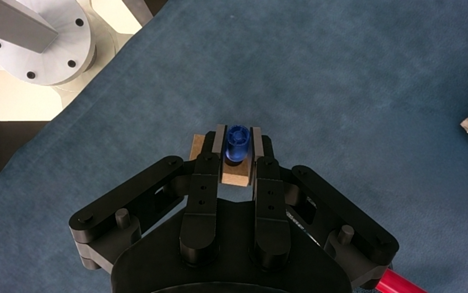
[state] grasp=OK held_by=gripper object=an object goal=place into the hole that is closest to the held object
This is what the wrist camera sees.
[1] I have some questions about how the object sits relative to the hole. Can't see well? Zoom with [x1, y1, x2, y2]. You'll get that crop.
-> [180, 100, 280, 200]
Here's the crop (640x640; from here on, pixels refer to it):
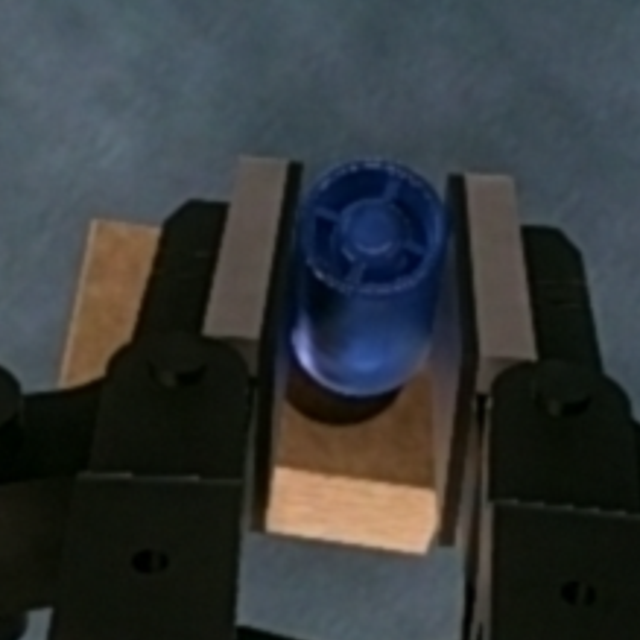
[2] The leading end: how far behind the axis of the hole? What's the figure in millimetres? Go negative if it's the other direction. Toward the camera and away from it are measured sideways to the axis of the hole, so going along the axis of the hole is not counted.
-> -1.5
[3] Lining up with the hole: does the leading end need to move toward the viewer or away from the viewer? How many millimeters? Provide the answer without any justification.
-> 1.5 mm away
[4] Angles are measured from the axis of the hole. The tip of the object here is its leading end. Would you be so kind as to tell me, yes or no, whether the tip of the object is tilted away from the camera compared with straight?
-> No
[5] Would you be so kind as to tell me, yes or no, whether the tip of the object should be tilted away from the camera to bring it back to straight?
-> Yes
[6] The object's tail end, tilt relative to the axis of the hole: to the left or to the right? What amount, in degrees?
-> 1° left
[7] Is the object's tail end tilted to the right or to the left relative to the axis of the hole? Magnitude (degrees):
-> 1° left
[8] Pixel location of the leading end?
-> (362, 329)
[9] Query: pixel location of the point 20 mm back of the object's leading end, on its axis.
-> (368, 263)
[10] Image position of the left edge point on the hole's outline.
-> (270, 350)
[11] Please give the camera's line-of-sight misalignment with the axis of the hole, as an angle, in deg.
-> 17
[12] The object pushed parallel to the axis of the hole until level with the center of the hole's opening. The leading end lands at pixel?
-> (356, 372)
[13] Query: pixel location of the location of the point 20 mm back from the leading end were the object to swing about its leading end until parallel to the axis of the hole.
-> (370, 270)
